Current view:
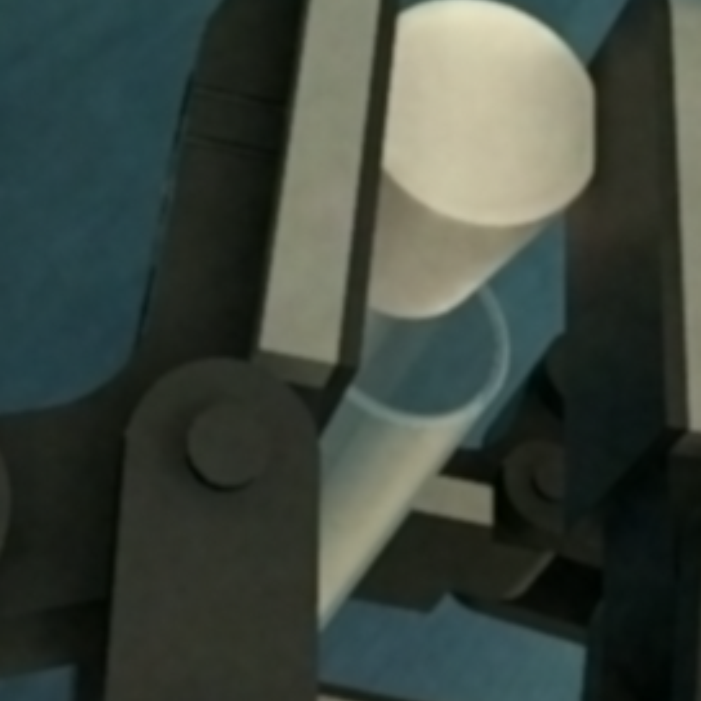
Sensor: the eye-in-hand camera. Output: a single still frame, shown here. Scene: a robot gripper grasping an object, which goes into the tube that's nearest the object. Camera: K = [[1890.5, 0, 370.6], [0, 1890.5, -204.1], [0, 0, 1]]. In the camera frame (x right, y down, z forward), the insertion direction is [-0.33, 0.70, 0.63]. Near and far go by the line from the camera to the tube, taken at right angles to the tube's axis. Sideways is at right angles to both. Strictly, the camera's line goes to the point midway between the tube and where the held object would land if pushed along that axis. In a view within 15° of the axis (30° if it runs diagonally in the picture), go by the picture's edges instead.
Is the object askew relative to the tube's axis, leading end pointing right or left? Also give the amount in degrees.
0°
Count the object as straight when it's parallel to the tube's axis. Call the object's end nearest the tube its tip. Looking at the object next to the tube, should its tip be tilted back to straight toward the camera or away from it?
Its tip should be tilted back toward the camera.
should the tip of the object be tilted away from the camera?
no
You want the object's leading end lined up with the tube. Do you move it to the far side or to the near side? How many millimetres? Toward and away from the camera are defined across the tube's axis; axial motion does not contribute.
2.6 mm to the far side
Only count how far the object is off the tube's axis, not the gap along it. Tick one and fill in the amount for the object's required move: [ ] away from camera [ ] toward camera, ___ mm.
Away from camera, 2.6 mm
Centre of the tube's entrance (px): (408, 322)
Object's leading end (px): (402, 240)
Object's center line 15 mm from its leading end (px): (445, 167)
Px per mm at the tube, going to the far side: 8.4
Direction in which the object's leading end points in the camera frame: [-0.23, 0.60, 0.77]
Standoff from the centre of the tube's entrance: 12.9 mm
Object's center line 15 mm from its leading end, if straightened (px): (460, 144)
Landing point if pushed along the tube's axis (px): (357, 314)
